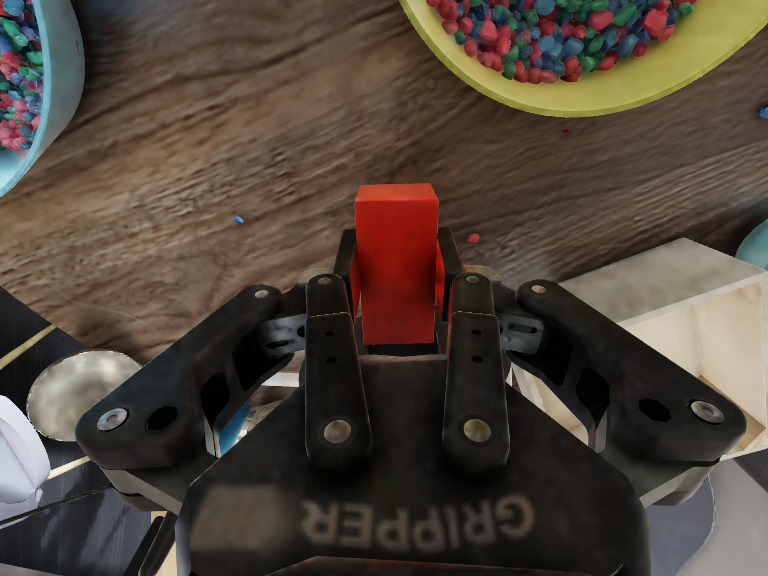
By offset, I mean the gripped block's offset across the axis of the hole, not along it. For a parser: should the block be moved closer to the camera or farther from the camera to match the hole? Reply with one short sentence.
It should be moved closer to the camera.

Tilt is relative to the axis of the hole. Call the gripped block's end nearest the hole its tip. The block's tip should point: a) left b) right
b

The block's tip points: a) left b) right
a

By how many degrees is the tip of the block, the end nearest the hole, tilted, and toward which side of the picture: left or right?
7° to the left

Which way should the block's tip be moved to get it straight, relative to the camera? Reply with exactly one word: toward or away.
toward
